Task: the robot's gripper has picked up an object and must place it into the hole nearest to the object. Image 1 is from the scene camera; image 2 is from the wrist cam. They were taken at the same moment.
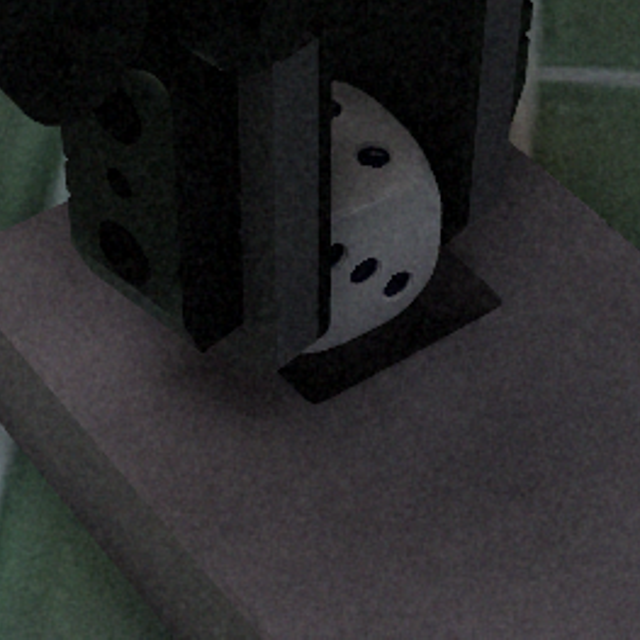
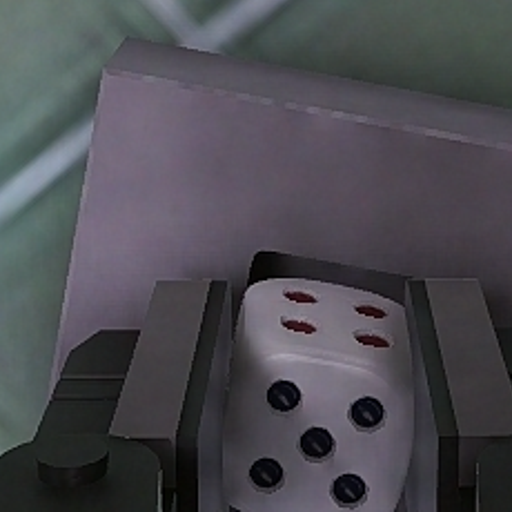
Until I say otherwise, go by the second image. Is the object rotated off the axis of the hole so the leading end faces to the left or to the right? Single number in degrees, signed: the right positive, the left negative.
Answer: -1
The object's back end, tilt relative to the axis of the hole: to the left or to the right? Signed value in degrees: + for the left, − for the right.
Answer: -1
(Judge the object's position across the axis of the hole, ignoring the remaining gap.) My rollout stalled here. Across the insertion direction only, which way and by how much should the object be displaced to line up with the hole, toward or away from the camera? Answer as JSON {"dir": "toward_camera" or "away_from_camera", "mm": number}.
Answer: {"dir": "away_from_camera", "mm": 1.6}
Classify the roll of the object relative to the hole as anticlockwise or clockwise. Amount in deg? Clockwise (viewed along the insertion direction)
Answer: clockwise, 1°
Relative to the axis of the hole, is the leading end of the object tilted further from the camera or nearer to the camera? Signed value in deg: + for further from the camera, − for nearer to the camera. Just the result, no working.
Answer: -3
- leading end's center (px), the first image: (309, 282)
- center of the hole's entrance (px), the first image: (341, 285)
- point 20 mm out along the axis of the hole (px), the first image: (338, 125)
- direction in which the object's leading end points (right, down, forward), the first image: [-0.03, 0.75, 0.66]
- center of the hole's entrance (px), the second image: (343, 373)
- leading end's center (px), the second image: (317, 361)
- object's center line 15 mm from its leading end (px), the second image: (316, 431)
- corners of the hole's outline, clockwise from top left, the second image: (253, 247), (475, 288), (431, 495), (214, 456)
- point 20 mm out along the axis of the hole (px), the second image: (341, 460)
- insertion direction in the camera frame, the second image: [0.00, -0.18, 0.98]
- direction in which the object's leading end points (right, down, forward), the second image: [-0.02, -0.23, 0.97]
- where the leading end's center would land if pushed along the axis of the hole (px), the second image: (317, 357)
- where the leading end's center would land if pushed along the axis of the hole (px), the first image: (309, 290)
